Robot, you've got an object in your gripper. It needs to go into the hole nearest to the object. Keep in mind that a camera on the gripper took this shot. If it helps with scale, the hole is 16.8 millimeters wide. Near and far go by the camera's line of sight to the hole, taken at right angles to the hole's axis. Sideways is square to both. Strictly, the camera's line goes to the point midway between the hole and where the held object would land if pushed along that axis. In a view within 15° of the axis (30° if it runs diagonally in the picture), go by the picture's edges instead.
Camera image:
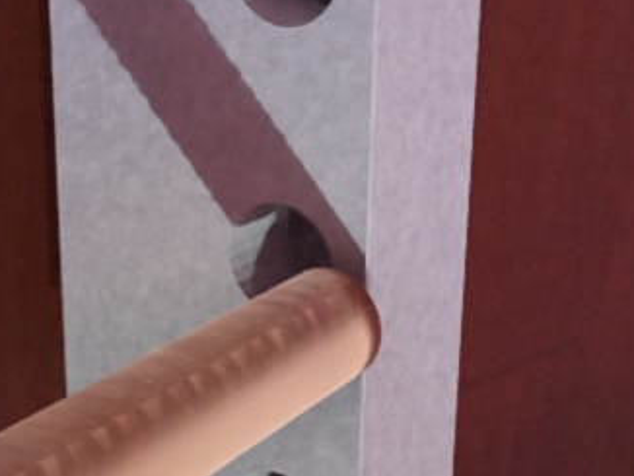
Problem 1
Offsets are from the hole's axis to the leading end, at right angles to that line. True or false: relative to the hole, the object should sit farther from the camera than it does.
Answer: True
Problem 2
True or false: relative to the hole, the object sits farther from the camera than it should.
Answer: False
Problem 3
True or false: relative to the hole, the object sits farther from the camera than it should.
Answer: False
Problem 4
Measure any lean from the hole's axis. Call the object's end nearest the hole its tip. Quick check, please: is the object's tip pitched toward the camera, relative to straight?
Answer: No
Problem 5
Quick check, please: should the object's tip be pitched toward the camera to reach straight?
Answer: Yes
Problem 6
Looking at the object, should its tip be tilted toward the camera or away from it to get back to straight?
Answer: toward
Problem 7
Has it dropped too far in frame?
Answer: Yes
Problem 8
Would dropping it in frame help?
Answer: No
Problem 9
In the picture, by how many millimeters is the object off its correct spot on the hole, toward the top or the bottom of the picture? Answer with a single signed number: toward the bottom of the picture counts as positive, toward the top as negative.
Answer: +10.4 mm
